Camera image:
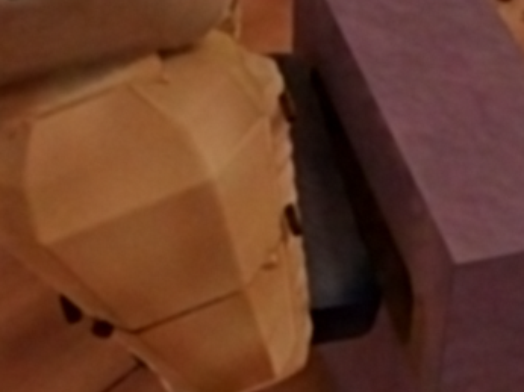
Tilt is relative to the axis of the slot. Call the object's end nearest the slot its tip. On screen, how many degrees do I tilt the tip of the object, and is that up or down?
3°, up
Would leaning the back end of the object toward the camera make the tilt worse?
Yes
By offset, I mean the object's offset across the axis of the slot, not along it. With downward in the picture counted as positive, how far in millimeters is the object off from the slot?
-3.5 mm
